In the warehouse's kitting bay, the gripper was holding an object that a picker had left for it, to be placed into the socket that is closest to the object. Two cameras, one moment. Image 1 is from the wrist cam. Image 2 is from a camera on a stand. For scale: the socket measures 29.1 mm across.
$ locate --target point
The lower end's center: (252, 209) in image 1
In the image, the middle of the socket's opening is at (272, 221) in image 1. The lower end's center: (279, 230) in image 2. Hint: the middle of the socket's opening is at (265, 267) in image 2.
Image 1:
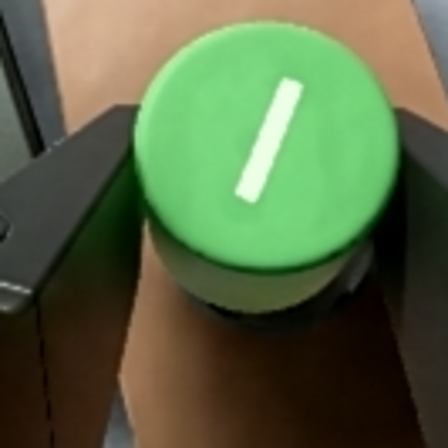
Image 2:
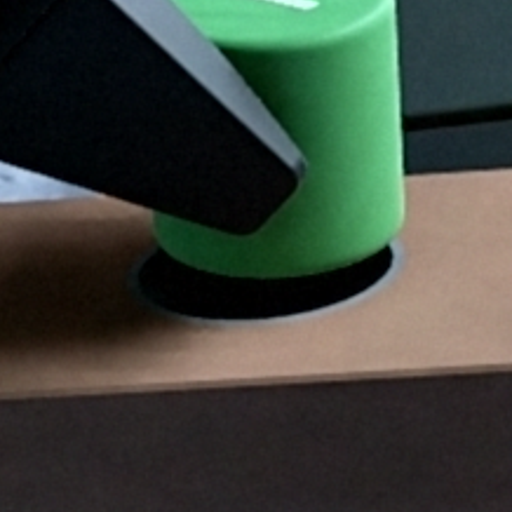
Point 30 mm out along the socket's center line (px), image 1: (294, 164)
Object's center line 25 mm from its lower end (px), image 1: (267, 149)
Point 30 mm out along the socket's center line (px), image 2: (238, 17)
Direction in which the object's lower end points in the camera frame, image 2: [0.07, 0.90, 0.43]
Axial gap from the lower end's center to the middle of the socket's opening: 3.3 mm
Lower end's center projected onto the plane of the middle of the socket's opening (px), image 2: (281, 257)
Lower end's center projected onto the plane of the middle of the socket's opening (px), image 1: (251, 214)

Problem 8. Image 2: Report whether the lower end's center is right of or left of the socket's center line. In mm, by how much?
Right, 2.0 mm

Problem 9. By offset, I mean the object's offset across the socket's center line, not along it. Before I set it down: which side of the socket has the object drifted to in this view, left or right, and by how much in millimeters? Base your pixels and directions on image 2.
Right, 2.0 millimeters

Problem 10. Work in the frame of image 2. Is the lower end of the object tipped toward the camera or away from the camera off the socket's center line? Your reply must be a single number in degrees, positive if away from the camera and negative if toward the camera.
1

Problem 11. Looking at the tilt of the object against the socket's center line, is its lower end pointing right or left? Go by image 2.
Left

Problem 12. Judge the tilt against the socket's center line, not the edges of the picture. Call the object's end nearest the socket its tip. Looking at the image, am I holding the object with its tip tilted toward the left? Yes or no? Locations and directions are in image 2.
Yes

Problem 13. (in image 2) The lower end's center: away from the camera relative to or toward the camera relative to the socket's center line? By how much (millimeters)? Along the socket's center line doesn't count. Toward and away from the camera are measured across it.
Away, 2.3 mm

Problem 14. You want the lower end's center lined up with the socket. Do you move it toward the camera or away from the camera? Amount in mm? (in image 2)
Toward, 2.3 mm

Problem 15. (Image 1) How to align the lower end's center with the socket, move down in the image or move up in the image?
Down
